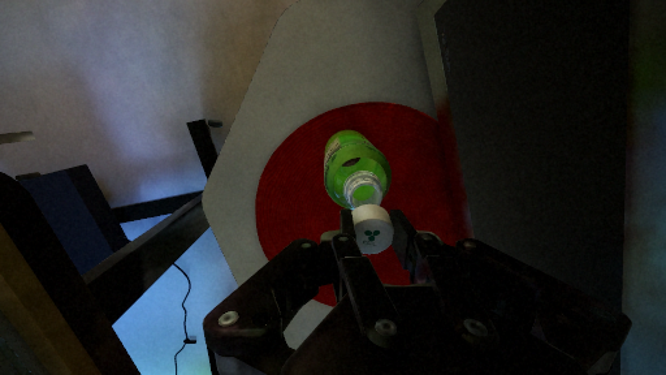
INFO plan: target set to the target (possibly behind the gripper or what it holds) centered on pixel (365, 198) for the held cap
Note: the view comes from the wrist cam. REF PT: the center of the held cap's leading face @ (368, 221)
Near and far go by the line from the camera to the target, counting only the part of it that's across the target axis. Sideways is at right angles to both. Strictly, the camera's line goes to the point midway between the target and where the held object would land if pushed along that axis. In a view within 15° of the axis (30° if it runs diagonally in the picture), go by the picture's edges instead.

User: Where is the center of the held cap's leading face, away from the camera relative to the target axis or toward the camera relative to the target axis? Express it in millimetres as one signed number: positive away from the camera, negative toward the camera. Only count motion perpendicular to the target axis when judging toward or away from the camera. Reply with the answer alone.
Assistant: 9.1

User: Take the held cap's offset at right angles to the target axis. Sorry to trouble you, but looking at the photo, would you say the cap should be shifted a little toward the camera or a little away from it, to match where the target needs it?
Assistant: toward

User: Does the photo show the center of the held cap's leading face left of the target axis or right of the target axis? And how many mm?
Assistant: Left, 4.5 mm

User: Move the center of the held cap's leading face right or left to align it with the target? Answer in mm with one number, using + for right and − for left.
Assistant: 4.5

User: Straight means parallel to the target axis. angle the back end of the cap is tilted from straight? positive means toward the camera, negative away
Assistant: -9°

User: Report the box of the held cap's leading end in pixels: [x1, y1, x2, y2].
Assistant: [346, 203, 389, 238]

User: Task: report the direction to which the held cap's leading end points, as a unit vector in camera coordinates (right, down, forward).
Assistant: [-0.02, -0.47, 0.88]

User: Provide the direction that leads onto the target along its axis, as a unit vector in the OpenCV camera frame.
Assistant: [-0.02, -0.31, 0.95]

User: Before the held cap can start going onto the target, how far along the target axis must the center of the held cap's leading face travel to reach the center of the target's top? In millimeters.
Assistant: Unclear from this far: roughly 9 to 29 mm. A closer look would settle it.

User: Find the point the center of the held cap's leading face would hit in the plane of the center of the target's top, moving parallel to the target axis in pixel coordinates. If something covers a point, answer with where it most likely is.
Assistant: (364, 210)

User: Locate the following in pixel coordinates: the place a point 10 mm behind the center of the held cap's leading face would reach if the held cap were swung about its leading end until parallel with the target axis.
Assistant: (370, 228)
